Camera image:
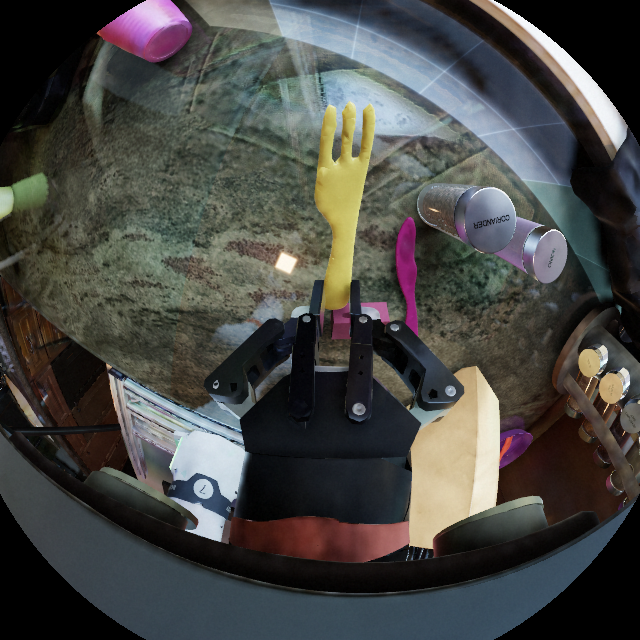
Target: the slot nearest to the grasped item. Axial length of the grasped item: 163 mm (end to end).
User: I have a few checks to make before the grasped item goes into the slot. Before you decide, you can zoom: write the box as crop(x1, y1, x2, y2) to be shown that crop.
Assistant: crop(270, 220, 390, 340)
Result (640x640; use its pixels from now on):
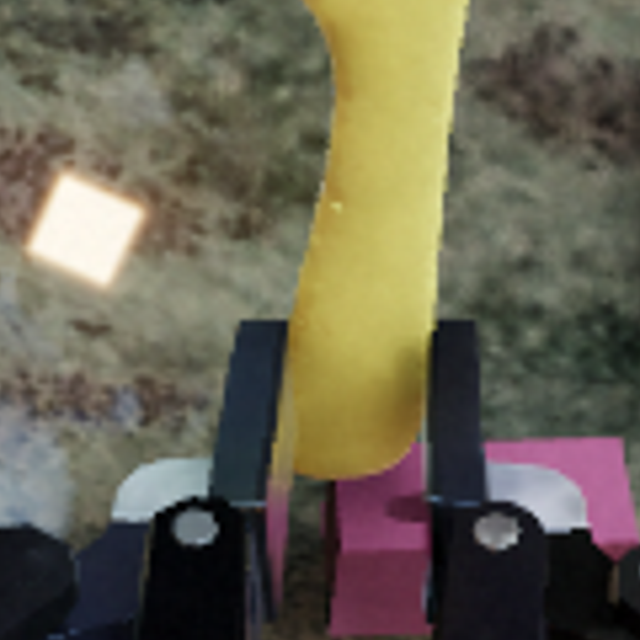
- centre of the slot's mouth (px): (456, 506)
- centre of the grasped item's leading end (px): (340, 473)
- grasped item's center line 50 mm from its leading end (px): (355, 291)
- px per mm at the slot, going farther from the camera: 5.4
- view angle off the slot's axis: 29 degrees
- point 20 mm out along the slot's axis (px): (474, 443)
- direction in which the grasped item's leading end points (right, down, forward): [0.01, 0.42, 0.91]
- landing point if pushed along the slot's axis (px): (339, 484)

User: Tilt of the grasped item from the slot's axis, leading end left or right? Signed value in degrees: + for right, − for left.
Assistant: 0

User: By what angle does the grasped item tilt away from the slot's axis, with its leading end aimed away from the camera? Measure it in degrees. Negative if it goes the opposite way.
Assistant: 2
